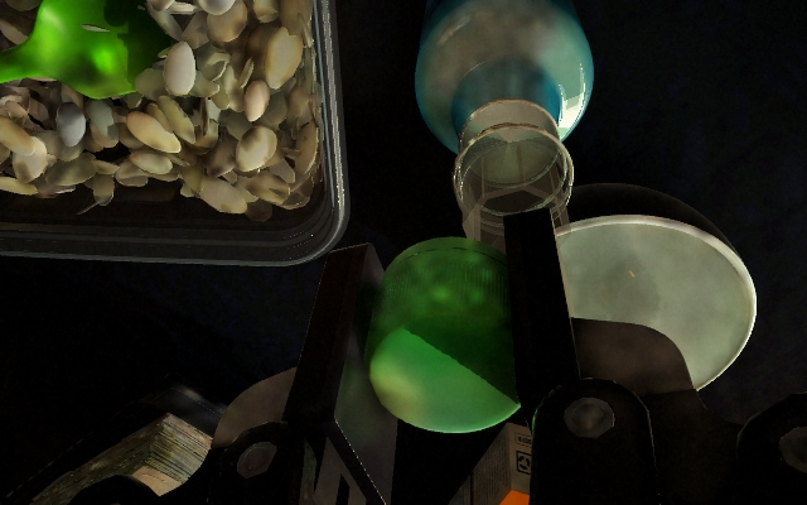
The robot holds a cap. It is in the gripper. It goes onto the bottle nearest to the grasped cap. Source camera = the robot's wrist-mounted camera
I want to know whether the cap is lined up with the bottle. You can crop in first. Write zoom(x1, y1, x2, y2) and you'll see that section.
zoom(320, 30, 750, 460)
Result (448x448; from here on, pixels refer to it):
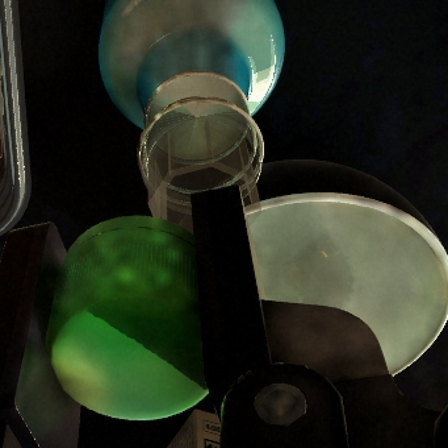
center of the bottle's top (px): (204, 207)
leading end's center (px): (138, 280)
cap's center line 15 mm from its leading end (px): (134, 344)
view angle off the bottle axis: 36.4 degrees
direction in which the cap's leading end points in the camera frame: [0.10, -0.55, 0.83]
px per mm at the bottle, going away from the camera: 4.4
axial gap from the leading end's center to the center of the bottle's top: 20.7 mm
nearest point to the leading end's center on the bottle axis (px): (211, 283)
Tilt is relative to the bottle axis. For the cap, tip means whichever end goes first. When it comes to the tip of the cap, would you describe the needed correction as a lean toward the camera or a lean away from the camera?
Toward
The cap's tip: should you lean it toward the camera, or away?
toward
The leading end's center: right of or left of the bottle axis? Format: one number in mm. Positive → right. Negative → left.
-11.7
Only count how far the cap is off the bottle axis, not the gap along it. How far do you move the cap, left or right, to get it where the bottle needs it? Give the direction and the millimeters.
11.7 mm right
